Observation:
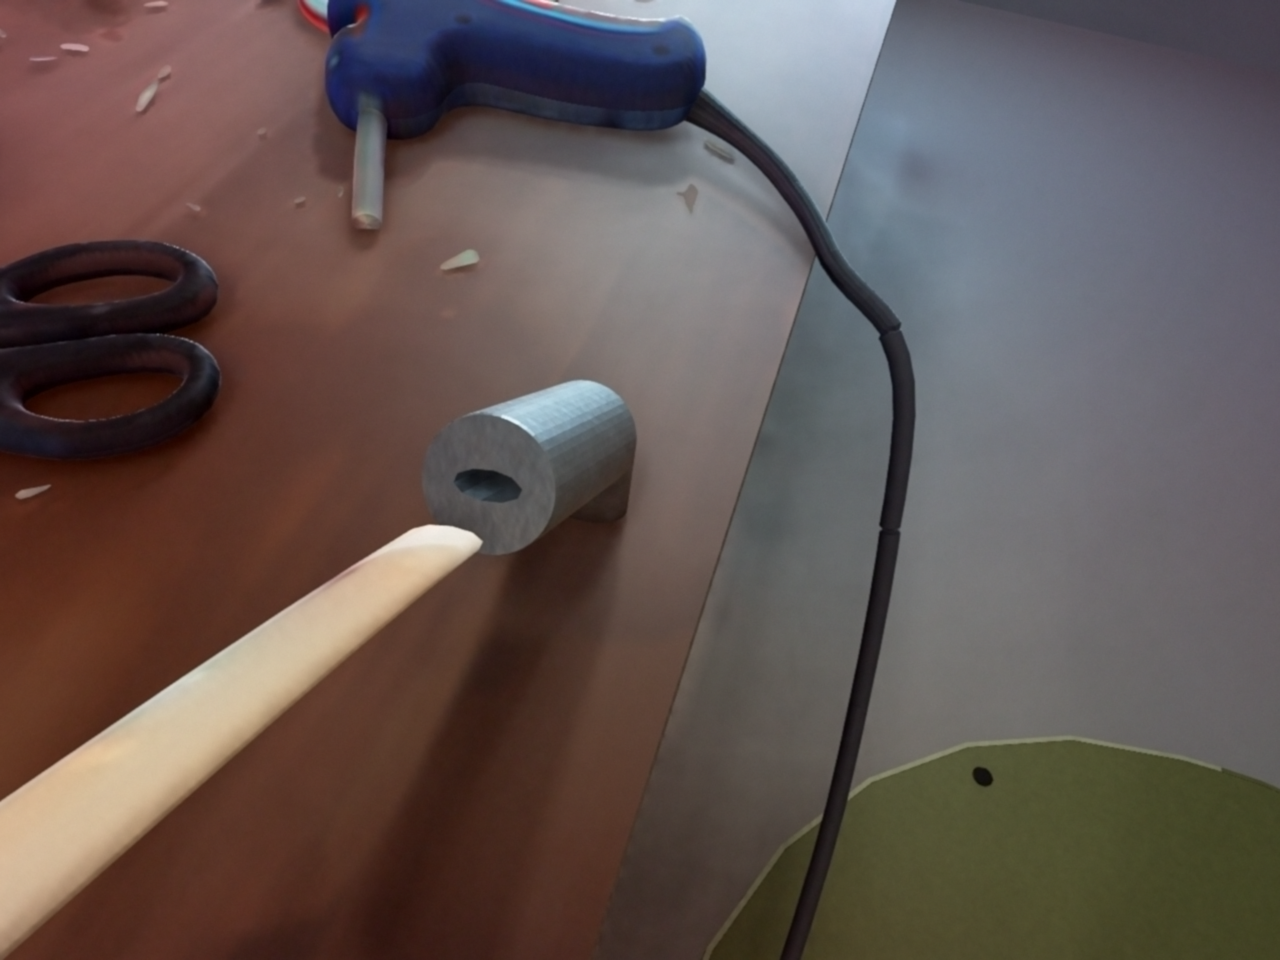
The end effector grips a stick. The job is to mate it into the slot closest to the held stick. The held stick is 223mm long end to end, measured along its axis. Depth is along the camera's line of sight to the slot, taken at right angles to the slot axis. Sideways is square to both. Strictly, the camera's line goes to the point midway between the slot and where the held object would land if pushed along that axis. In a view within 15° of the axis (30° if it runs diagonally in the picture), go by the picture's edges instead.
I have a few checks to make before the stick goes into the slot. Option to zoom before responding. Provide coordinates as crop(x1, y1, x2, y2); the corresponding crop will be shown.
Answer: crop(310, 380, 650, 720)
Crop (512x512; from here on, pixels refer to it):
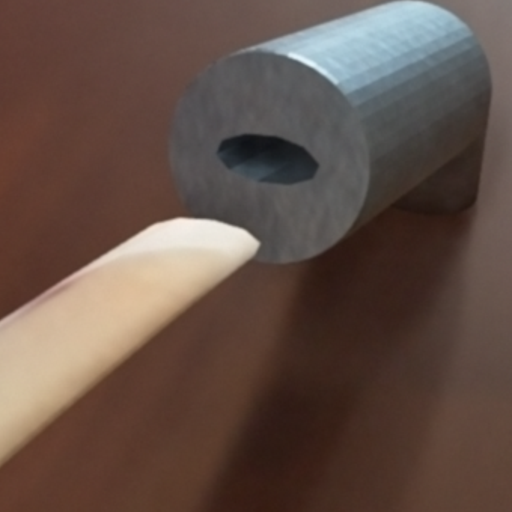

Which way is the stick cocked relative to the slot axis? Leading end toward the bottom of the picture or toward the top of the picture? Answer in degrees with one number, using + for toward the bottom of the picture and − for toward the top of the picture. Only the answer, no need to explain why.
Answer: -2

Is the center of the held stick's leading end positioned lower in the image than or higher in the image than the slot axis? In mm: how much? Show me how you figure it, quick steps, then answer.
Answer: Leading end at [208, 237], slot at [267, 159]
Gap along the axis ≈ 16.2 mm
Pushed straight in, it lands at [284, 192]
Its miss has a component of 37.3 px toward the bottom of the picture
Scale that way ≈ 10.5 px/mm
Offset = 37.3 / 10.5 = 3.6 mm
So: Lower, 3.6 mm

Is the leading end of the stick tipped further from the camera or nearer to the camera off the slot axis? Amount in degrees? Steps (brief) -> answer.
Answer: Leading end at [208, 237]
20 mm back along its center line: [77, 327]
If it were straight, that would be at [82, 311]
The difference has a component of 12.8 px further from the camera
At about 11.94 px/mm, that's 12.8 / 11.94 = 1.1 mm
Its tail end leans asin(1.1 / 20) = 3° that way, so its leading end points nearer to the camera
So: Nearer, 3 deg
